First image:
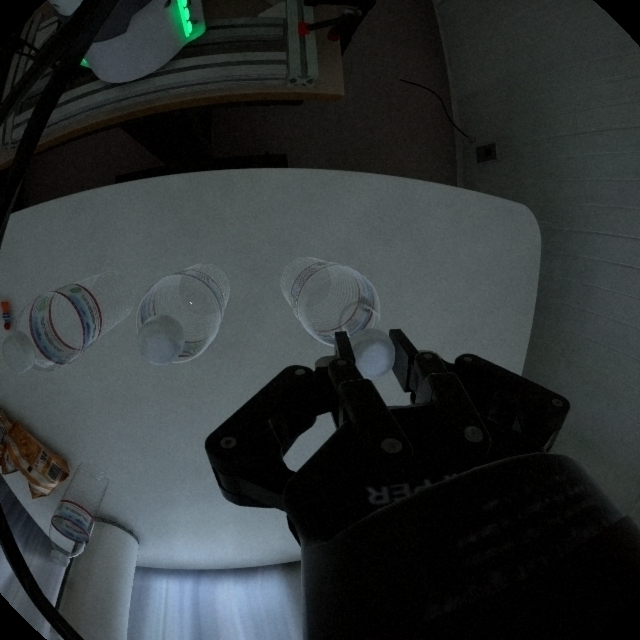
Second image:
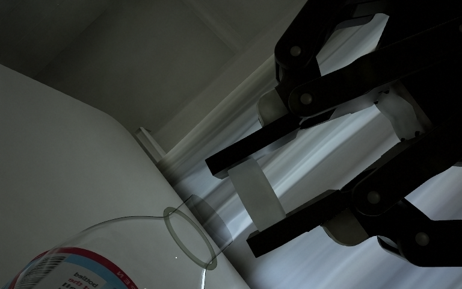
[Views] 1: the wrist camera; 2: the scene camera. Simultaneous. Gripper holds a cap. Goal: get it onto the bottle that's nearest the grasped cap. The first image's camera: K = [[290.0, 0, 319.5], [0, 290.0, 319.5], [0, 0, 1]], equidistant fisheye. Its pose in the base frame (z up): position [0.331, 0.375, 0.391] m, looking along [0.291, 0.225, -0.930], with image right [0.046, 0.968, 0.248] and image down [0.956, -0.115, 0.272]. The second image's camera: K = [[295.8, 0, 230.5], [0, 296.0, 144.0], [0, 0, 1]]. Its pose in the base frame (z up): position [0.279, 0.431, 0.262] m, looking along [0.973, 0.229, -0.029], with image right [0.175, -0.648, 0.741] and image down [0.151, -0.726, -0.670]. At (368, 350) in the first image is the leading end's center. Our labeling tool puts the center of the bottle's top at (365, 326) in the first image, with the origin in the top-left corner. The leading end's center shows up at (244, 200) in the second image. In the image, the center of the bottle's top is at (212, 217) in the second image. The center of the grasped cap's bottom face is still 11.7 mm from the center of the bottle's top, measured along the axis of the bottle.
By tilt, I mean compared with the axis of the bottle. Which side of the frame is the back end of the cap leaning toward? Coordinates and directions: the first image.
Left
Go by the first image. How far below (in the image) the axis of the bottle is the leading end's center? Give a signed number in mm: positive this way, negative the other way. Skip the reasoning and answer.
10.8
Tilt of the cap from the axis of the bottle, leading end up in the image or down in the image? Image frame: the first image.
up
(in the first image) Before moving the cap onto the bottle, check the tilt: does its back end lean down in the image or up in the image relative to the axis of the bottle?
down
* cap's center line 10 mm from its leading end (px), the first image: (372, 358)
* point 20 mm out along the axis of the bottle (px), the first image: (379, 337)
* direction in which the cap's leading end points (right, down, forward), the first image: [-0.03, -0.35, 0.94]
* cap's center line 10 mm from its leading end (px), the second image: (266, 188)
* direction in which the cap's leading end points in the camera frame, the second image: [-0.88, 0.48, 0.02]
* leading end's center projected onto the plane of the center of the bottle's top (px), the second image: (222, 220)
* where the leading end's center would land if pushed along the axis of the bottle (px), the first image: (361, 343)
